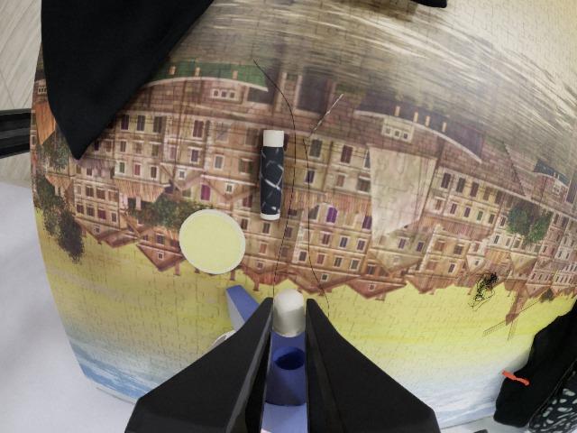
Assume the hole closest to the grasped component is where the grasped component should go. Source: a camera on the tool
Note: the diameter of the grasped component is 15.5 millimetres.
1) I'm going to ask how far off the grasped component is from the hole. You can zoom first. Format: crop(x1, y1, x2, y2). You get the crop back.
crop(230, 270, 370, 410)
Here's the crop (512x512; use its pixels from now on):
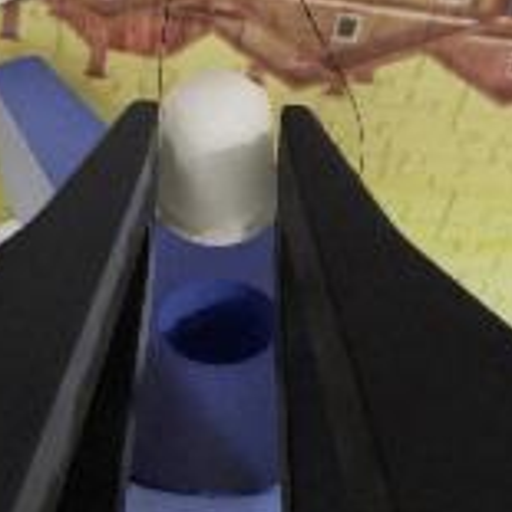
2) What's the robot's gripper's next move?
Swing the grasped component's back end 12° away from the camera, pivoting on its leading end. Move the grasped component 5.0 mm away from the camera. Then guide it straight in.
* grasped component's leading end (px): (217, 192)
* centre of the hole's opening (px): (219, 320)
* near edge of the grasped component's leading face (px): (217, 245)
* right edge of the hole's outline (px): (279, 319)
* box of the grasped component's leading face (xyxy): [151, 143, 282, 245]
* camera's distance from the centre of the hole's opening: 14.4 cm
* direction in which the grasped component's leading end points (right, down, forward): [0.01, 0.86, 0.51]
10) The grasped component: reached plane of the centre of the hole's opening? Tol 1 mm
no
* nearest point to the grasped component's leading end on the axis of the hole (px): (219, 166)
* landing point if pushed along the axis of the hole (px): (217, 346)
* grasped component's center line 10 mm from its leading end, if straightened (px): (217, 128)
